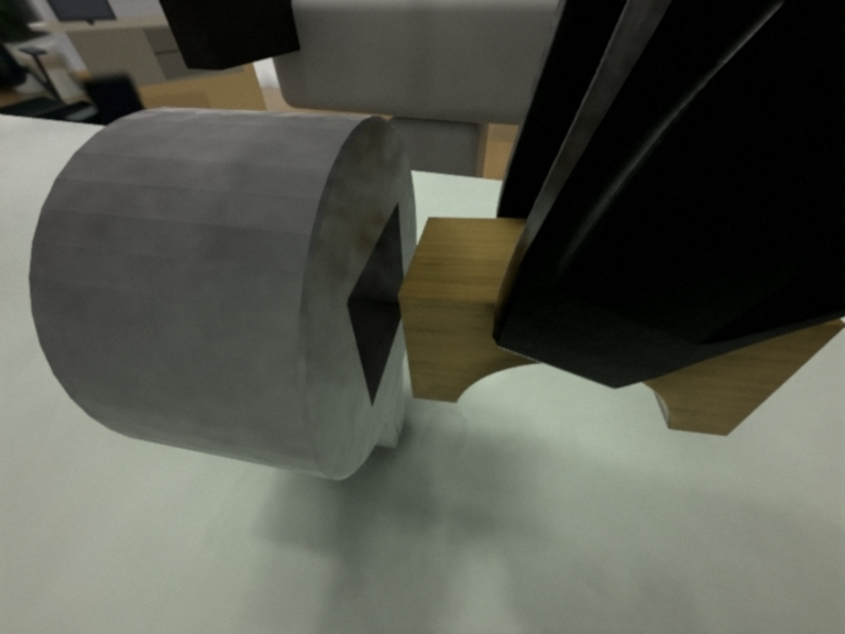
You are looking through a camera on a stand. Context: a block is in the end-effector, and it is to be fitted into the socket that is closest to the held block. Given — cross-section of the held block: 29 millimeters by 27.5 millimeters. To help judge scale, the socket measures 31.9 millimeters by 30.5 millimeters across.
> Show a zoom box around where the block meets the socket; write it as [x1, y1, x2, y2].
[170, 80, 590, 500]
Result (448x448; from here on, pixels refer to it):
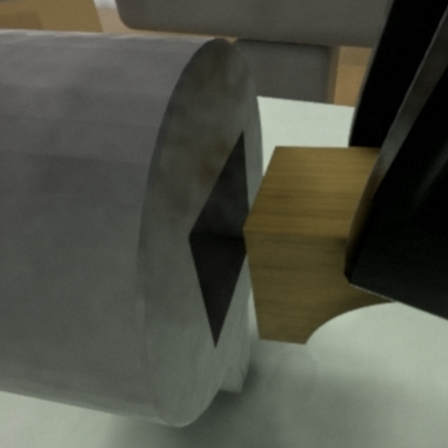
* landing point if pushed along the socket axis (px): (233, 236)
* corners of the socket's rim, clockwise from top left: (243, 127), (251, 239), (215, 350), (187, 237)
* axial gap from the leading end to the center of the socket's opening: 7 mm

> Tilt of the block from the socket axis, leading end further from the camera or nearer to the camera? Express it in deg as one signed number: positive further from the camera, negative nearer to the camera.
2.3

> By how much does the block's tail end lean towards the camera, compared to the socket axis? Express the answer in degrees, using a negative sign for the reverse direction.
2.3

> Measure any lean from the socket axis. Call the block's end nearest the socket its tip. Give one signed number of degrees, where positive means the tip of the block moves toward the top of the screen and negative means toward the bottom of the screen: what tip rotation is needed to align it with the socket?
2.8

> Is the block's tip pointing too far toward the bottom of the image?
Yes
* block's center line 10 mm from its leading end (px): (316, 244)
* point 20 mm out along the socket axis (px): (331, 251)

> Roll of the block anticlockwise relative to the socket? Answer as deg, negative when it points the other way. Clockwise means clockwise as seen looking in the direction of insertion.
-3.5
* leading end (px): (267, 240)

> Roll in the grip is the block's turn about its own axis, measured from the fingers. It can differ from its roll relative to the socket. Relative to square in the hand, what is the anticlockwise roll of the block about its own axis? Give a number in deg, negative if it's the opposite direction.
-2.3
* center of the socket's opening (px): (229, 238)

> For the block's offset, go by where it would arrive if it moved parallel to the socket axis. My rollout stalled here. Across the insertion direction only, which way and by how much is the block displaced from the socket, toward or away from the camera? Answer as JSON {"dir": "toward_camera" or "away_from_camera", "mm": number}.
{"dir": "away_from_camera", "mm": 3}

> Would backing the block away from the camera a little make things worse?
Yes
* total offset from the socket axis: 3 mm
